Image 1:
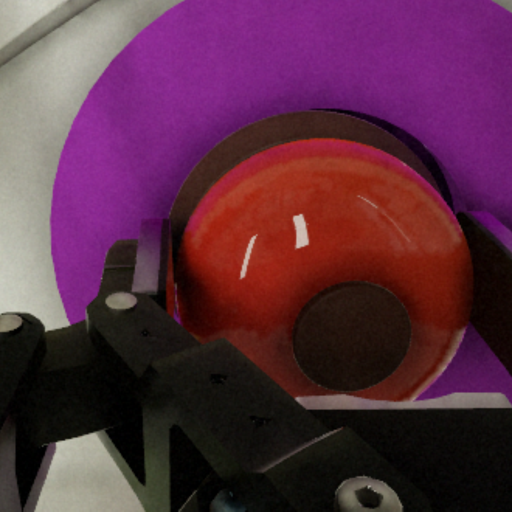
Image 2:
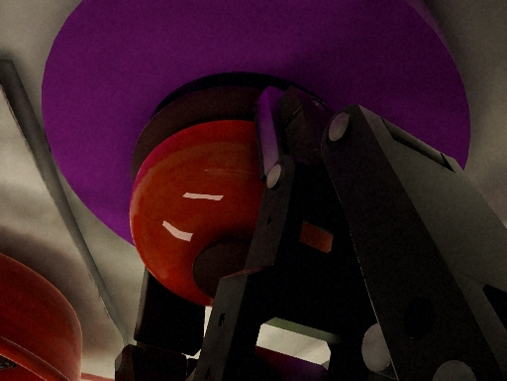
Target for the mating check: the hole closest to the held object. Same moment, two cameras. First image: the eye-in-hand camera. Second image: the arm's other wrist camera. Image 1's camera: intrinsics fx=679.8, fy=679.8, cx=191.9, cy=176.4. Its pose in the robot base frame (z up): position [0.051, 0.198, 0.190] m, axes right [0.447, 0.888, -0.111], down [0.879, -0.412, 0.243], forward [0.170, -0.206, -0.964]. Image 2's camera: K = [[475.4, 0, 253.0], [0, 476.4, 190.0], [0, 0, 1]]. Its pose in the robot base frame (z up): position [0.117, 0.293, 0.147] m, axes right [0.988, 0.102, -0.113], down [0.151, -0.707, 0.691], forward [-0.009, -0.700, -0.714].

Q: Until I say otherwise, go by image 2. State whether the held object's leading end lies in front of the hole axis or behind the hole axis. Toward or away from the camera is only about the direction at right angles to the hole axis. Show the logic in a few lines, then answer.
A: Image 2: leading end at (236, 180), hole at (248, 166)
Image 1: leading end at (303, 251), hole at (321, 251)
Let g be the gap along the axis, d the offset away from image 2's camera, and s the offset to the right in image 2
s ≈ -3.0 mm
In image 2 it looks 5.7 mm out along the axis: 0.66 g + 0.75 d + 0.01 s = 5.7
In image 1 it looks -4.4 mm across the axis (right is positive): -0.98 d + 0.17 s = -4.4
Solving: g = 4.2 mm, d = 4.0 mm
Final answer: behind
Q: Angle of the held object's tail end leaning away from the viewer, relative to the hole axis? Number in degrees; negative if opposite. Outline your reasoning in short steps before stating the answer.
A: If it were straight, the held object would be seen about 44° from end-on
It's seen about 36° from end-on
Its tail end leans 44 - 36 = 8° toward the viewer, so its leading end points away from the viewer
Final answer: -8
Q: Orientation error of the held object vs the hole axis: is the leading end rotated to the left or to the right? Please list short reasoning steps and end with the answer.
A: Leading end at (236, 180)
30 mm back along its center line: (231, 240)
If it were straight, that would be at (222, 248)
The difference has a component of 7.2 px to the right
At about 3.36 px/mm, that's 7.2 / 3.36 = 2.1 mm
Its tail end leans asin(2.1 / 30) = 4° that way, so its leading end points to the left
Final answer: left
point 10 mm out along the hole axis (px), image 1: (324, 265)
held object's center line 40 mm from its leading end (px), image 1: (345, 327)
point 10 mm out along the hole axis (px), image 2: (244, 185)
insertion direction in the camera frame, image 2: [0.11, -0.69, 0.71]
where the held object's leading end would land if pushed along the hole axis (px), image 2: (238, 172)
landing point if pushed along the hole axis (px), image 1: (303, 246)
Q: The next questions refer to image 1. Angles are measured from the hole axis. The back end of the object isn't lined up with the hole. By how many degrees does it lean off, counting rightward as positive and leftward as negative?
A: +8°
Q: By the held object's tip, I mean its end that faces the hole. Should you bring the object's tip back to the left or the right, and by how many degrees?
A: The right, 8°
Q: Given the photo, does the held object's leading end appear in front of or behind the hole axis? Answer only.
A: in front
